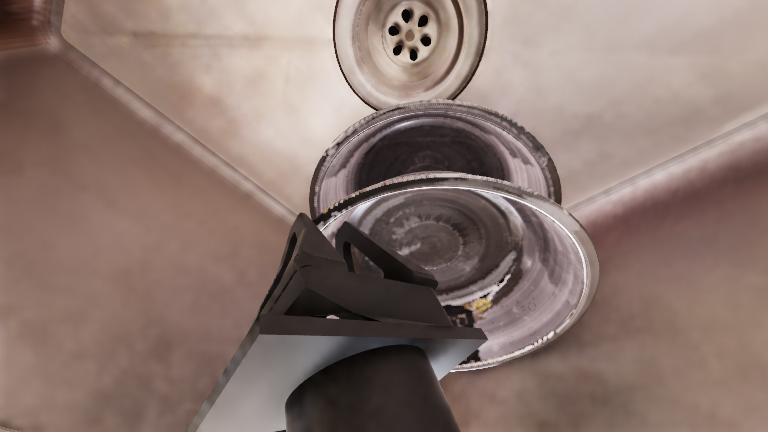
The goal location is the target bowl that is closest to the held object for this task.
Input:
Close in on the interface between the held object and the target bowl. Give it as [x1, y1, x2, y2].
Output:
[170, 10, 590, 430]
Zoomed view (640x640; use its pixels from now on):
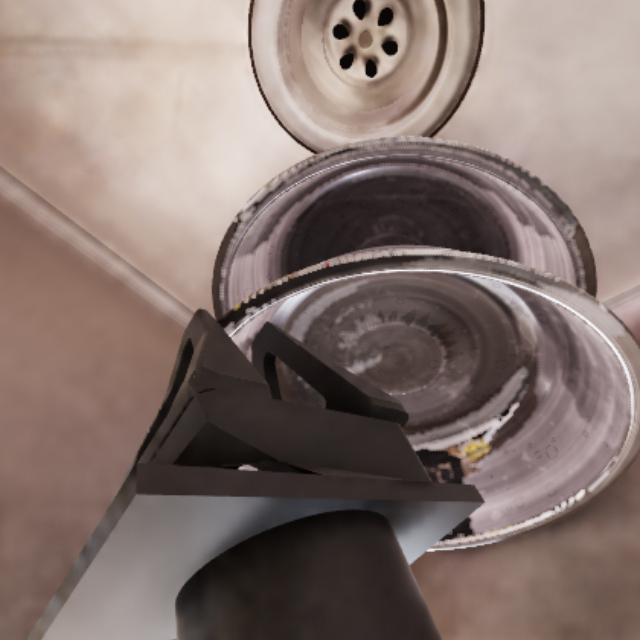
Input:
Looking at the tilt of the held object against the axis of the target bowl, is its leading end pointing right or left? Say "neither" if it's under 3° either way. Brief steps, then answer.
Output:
Leading end at [394, 359]
30 mm back along its center line: [397, 398]
If it were straight, that would be at [395, 399]
The difference has a component of 2.2 px right
At about 1.95 px/mm, that's 2.2 / 1.95 = 1.1 mm
Its tail end leans asin(1.1 / 30) = 2° that way, so its leading end points left
Answer: neither
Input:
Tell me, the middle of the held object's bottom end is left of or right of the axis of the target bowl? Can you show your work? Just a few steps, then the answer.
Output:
Leading end at [394, 359], target bowl at [390, 328]
Gap along the axis ≈ 5.3 mm
Pushed straight in, it lands at [394, 352]
Its miss has a component of 3.5 px right
Scale that way ≈ 1.76 px/mm
Offset = 3.5 / 1.76 = 2.0 mm
Answer: right
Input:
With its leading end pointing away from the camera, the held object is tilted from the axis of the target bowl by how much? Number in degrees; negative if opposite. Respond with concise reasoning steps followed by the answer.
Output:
Leading end at [394, 359]
30 mm back along its center line: [397, 398]
If it were straight, that would be at [395, 399]
The difference has a component of 1.2 px closer to the camera
At about 1.26 px/mm, that's 1.2 / 1.26 = 1.0 mm
Its tail end leans asin(1.0 / 30) = 2° that way, so its leading end points farther from the camera
Answer: 2
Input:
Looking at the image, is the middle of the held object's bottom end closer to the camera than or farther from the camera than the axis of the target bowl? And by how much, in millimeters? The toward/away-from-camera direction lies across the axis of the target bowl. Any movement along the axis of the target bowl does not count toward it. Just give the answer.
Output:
18.7 mm farther
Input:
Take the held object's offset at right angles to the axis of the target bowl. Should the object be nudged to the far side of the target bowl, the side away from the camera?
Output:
No
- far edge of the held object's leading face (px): [395, 425]
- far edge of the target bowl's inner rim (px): [392, 431]
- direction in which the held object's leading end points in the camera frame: [0.08, -0.60, 0.80]
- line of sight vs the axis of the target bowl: 41°
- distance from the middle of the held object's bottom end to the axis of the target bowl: 18.8 mm
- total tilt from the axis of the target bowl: 3°
